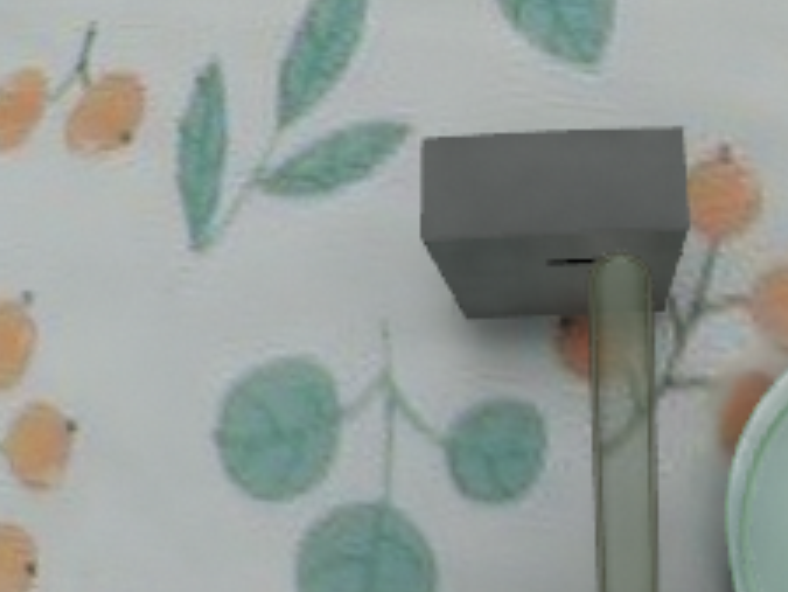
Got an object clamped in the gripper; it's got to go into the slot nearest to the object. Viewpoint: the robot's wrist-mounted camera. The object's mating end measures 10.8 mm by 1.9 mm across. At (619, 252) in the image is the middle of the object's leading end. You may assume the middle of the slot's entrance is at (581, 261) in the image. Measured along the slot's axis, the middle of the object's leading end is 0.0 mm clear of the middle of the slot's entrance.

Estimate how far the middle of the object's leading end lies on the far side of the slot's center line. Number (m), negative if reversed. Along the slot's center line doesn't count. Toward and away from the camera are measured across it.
-0.0047

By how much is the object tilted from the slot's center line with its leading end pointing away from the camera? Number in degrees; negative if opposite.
-1

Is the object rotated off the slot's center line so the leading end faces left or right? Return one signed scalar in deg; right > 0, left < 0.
+1

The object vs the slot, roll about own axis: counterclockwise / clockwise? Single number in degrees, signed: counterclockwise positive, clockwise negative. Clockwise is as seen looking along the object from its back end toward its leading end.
+1

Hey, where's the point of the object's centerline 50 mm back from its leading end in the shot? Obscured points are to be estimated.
(627, 558)

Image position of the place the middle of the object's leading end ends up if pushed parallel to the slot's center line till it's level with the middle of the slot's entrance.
(619, 251)

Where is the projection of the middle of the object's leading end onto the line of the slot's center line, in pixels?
(581, 261)

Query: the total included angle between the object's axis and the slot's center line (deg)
1°
